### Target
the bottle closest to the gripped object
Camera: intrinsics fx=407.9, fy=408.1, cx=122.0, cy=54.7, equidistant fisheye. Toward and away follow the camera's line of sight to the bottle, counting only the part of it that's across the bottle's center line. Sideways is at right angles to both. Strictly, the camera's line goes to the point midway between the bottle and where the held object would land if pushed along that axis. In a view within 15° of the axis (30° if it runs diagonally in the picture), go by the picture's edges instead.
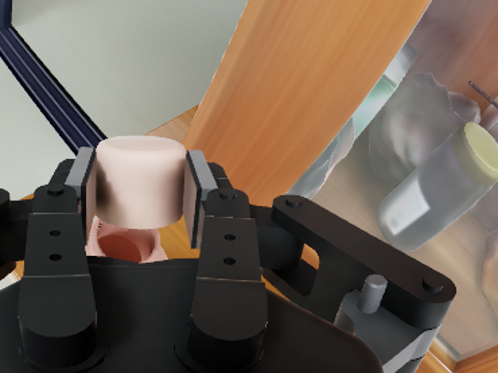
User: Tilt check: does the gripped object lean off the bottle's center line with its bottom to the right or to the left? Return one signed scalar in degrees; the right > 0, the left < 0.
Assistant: 23
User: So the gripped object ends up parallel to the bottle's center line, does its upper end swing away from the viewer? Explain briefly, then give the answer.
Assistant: If it were straight, the gripped object would be seen about 31° from end-on
It's seen about 68° from end-on
Its upper end leans 68 - 31 = 37° away from the viewer, so its bottom points toward the viewer
Answer: no
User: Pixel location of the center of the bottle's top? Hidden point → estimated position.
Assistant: [126, 236]
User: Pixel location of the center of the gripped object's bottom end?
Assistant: [138, 211]
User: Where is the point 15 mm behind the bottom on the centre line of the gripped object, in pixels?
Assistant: [140, 175]
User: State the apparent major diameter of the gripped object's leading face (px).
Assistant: 87
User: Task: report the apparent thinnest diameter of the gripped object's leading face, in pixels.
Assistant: 31
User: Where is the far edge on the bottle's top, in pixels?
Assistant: [140, 210]
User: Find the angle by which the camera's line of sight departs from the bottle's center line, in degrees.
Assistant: 27
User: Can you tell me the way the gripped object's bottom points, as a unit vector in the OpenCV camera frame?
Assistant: [-0.03, 1.00, -0.01]
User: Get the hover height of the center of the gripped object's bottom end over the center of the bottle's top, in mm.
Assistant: 21.2
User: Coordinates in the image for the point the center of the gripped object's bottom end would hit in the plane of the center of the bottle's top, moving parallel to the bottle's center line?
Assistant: [127, 233]
